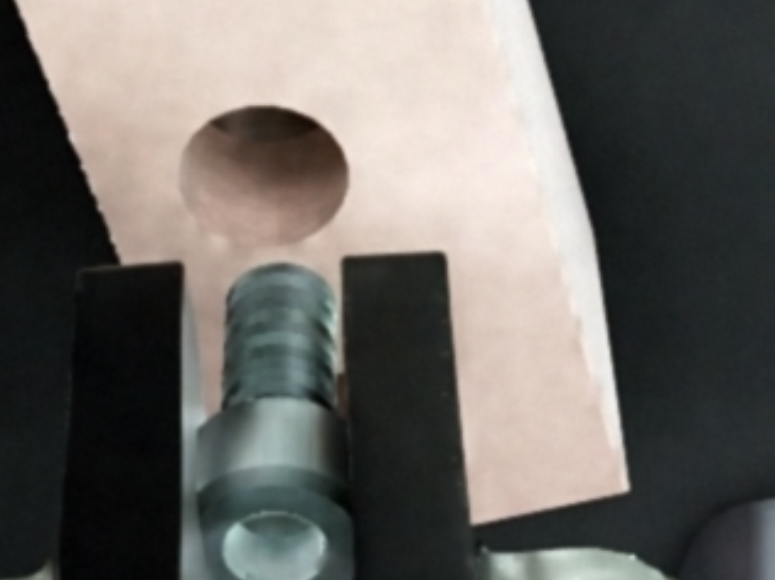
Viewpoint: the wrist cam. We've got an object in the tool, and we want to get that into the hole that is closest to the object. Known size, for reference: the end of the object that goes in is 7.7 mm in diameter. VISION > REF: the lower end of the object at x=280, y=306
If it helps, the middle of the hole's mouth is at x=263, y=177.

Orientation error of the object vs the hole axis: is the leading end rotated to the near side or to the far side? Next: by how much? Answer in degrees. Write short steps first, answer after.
If it were straight, the object would be seen about 37° from end-on
It's seen about 38° from end-on
Its tail end leans 38 - 37 = 1° to the far side, so its leading end points to the near side
=> 1 degree to the near side
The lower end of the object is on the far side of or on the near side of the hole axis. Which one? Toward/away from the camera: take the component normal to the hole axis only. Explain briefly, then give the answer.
Leading end at x=280, y=306, hole at x=263, y=177
Gap along the axis ≈ 20.0 mm
Pushed straight in, it lands at x=283, y=149
Its miss has a component of 28.5 px to the near side
Scale that way ≈ 10.9 px/mm
Offset = 28.5 / 10.9 = 2.6 mm
=> Near side
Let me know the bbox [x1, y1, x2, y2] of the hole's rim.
[177, 105, 349, 247]
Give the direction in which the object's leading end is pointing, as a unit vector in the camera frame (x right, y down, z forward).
[0.02, -0.61, 0.80]
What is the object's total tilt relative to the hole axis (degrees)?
2
